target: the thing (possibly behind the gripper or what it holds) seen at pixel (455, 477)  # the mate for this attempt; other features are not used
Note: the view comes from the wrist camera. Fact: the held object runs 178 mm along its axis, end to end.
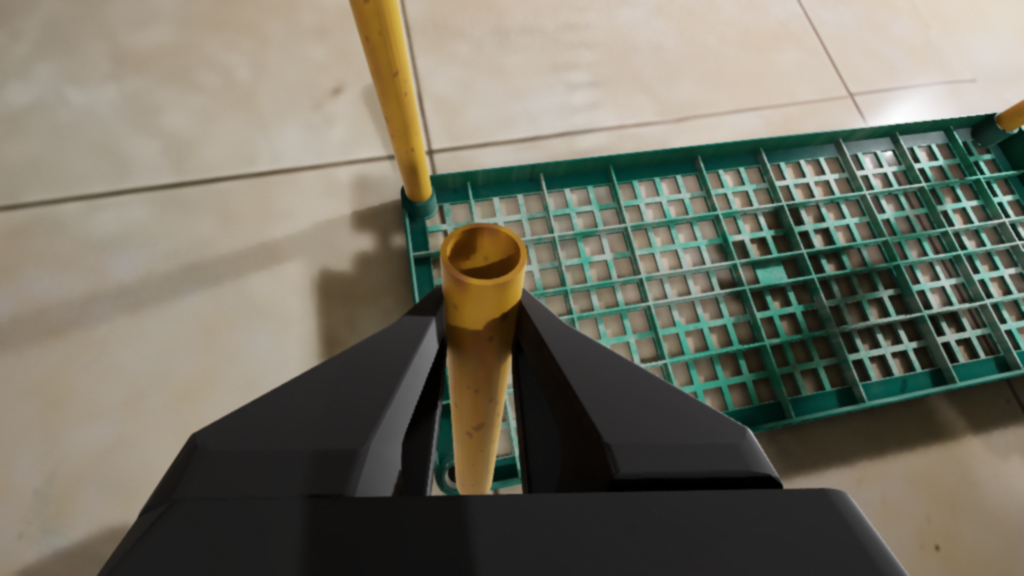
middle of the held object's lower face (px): (474,481)
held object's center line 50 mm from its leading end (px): (475,449)
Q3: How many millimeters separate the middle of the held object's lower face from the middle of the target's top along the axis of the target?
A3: Unclear from nearly end-on: about 0 to 26 mm. A look from the side would help.
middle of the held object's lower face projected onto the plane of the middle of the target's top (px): (474,479)
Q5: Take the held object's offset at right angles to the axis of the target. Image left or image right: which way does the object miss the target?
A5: Image right
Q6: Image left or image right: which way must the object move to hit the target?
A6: Image left
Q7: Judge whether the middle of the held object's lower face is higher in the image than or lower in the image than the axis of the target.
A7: lower
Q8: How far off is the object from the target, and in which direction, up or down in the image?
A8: 1.1 mm down
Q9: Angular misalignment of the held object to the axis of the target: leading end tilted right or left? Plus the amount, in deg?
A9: 0 deg
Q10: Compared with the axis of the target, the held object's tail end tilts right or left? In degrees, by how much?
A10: 0 deg
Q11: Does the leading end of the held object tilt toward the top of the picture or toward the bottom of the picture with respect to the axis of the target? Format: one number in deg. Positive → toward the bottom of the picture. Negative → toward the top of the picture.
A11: 22
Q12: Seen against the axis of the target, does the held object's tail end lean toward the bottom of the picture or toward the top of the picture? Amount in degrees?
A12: up, 22 deg
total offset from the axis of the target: 10.3 mm
